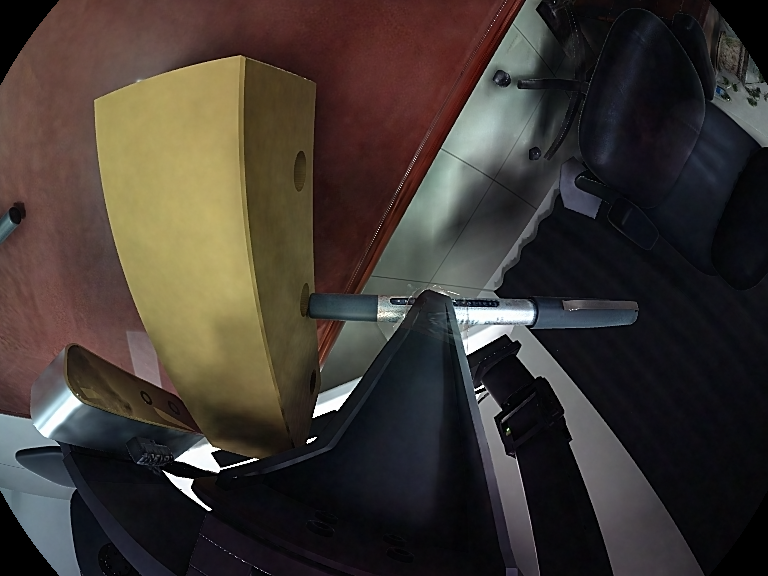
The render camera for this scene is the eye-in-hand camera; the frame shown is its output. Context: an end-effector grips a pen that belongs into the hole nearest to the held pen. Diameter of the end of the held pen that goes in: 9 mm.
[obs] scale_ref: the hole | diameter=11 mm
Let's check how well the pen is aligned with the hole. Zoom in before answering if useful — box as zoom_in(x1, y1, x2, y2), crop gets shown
zoom_in(280, 230, 410, 360)
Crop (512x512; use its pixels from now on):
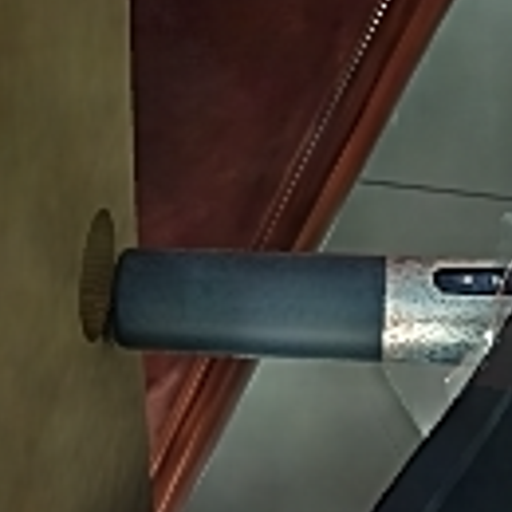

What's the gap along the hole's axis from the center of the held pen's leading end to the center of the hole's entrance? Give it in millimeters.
1 mm

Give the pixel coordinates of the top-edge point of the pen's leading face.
x=121, y=246

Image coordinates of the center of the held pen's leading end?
x=119, y=297

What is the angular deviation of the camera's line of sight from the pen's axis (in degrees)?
78

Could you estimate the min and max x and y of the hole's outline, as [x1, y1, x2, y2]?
[79, 207, 115, 342]

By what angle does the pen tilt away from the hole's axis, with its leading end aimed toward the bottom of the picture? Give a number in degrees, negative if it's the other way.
3

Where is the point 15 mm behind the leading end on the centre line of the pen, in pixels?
x=295, y=305

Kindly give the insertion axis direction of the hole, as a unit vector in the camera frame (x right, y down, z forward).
[-1.00, -0.10, -0.01]

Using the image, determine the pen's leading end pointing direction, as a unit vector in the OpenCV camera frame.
[-1.00, -0.04, -0.04]

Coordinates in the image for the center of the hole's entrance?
x=98, y=275

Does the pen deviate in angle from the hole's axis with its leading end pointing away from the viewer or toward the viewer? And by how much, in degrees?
2° toward

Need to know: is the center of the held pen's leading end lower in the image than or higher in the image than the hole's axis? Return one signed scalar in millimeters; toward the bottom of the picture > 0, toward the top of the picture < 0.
2

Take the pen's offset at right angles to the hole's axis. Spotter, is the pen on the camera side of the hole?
No

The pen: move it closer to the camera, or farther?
Closer

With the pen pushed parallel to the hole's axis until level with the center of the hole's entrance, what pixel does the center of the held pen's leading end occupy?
x=106, y=296
